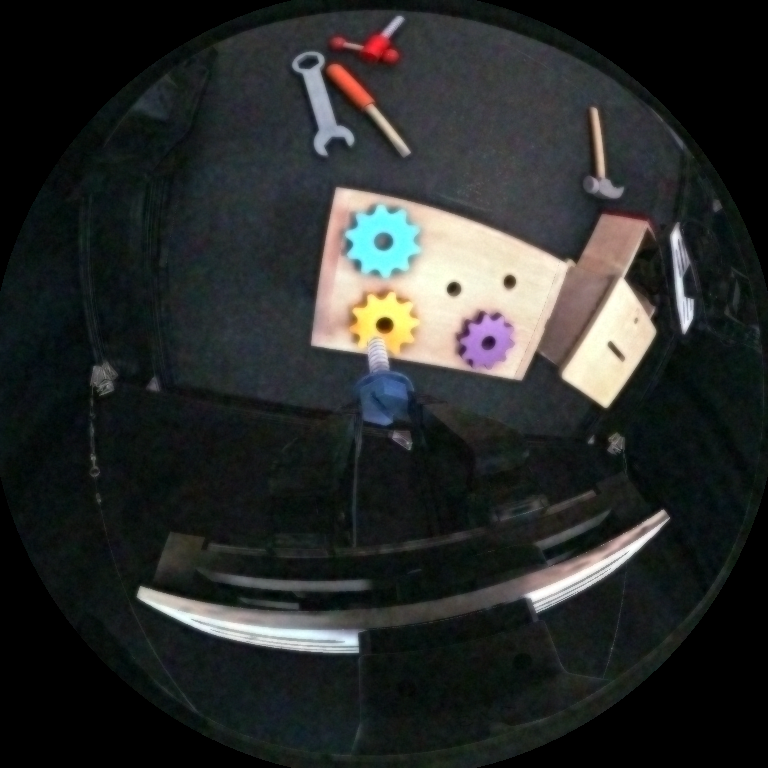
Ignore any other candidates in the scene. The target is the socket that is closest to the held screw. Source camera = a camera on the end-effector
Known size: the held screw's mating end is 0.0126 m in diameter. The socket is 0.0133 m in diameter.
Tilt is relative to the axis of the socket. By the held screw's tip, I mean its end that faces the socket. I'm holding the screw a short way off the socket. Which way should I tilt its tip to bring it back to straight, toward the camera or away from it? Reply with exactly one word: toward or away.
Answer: away
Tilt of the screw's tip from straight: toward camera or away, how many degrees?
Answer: Toward, 14°
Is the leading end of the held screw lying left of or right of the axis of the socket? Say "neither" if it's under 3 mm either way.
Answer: Left
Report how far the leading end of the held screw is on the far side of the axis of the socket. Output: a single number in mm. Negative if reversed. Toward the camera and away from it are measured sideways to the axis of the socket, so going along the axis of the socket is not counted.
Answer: +1.4
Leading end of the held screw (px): [374, 342]
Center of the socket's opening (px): [384, 325]
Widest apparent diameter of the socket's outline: 18 px
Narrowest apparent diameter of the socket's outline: 16 px
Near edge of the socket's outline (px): [383, 317]
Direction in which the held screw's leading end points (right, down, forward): [-0.10, -0.72, 0.69]
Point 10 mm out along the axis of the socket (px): [385, 330]
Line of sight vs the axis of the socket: 21 deg
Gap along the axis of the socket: 24.2 mm
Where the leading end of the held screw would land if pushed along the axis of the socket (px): [373, 329]
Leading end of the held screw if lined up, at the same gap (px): [387, 337]
